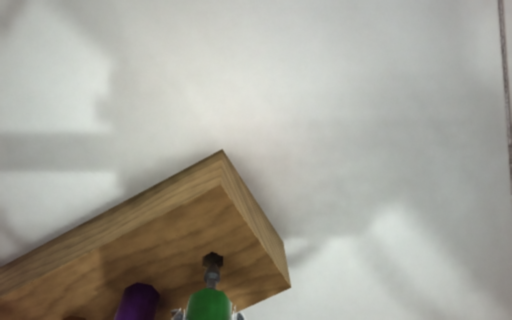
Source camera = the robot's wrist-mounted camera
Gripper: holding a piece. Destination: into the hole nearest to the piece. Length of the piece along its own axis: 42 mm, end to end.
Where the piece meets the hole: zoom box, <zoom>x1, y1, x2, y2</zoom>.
<zoom>160, 200, 270, 310</zoom>
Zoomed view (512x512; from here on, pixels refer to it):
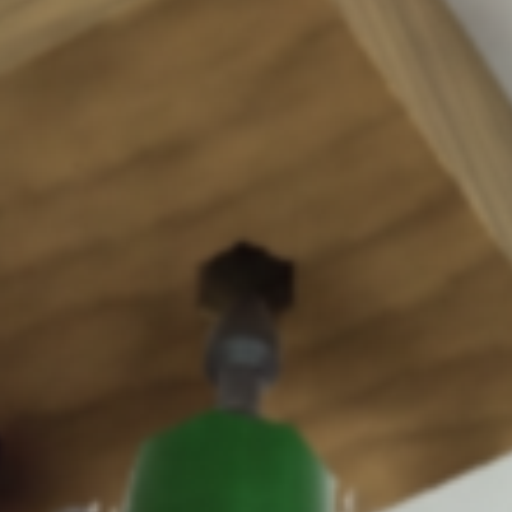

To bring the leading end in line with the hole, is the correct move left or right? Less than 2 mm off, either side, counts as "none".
none

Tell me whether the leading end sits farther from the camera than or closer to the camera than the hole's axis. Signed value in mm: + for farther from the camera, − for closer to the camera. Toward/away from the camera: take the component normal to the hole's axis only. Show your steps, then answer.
Leading end at [248, 300], hole at [245, 287]
Gap along the axis ≈ 4.1 mm
Pushed straight in, it lands at [251, 259]
Its miss has a component of 27.9 px closer to the camera
Scale that way ≈ 12.29 px/mm
Offset = 27.9 / 12.29 = 2.3 mm
Final answer: -2.3
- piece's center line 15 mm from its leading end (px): [231, 474]
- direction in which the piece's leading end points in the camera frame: [-0.03, -0.43, 0.90]
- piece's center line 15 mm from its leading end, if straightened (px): [237, 475]
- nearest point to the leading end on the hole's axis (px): [242, 328]
